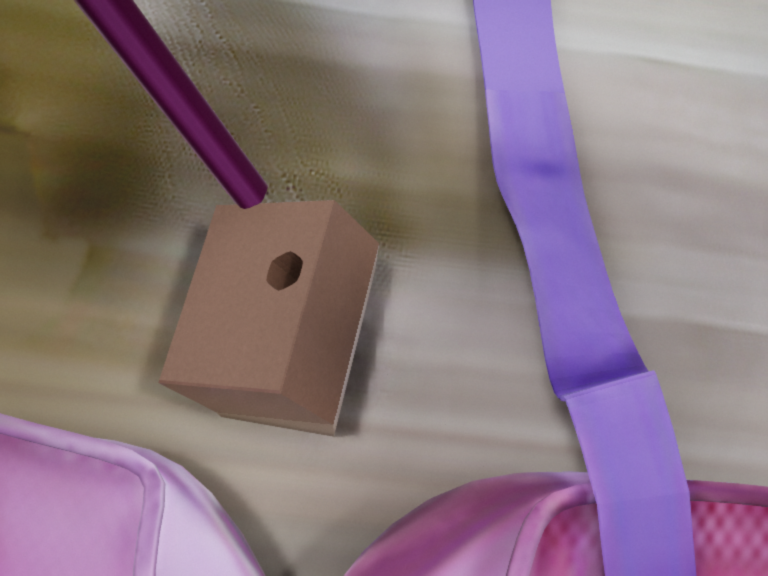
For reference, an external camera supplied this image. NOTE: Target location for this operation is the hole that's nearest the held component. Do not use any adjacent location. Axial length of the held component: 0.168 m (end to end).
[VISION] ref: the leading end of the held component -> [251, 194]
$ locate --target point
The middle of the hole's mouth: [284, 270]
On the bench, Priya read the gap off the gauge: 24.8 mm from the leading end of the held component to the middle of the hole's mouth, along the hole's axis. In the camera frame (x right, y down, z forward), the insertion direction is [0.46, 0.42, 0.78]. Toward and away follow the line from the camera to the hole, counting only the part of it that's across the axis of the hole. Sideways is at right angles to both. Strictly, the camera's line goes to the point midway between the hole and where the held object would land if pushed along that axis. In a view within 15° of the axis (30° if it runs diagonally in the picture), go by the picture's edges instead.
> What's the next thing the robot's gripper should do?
Swing the held component's rear end 9 deg down in the image, pivoting on its leading end. Shift the held component 8.6 mm down in the image and 2.0 mm away from the camera. Then push it straight in.
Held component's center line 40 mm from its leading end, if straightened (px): [123, 84]
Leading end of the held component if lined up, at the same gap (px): [221, 221]
